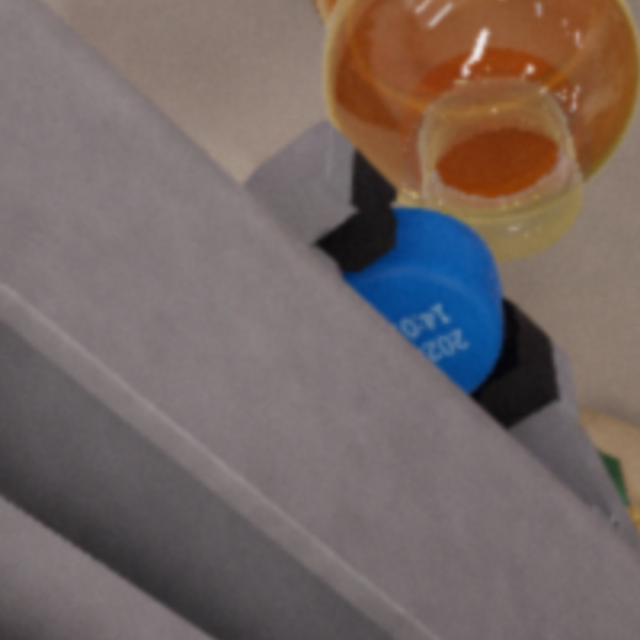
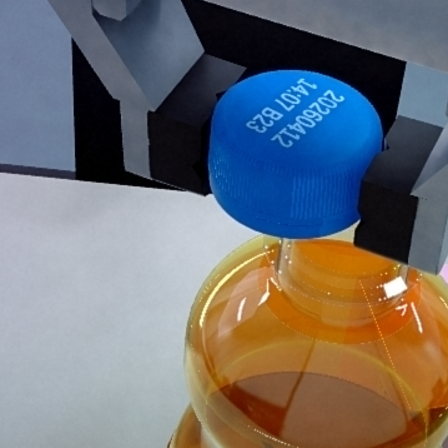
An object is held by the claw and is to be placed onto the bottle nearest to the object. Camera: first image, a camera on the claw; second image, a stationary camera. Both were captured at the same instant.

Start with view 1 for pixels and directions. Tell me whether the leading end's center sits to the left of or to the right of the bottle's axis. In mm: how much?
Left, 16.7 mm
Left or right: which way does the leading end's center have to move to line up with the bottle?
Right
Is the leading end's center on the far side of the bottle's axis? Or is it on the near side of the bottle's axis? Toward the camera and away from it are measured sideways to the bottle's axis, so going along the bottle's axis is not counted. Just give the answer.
Far side
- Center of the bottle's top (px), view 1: (500, 175)
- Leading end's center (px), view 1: (405, 282)
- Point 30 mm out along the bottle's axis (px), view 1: (521, 293)
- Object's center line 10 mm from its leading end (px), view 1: (406, 326)
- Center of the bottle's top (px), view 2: (348, 230)
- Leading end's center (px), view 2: (292, 182)
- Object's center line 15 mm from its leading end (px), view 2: (299, 113)
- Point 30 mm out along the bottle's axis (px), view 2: (370, 104)
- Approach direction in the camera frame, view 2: [-0.13, 0.75, 0.65]
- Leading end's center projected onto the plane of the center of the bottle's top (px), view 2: (281, 270)
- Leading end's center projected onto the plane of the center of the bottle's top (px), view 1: (400, 200)
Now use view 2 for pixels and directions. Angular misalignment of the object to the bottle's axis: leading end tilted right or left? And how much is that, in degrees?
Right, 1.2 deg
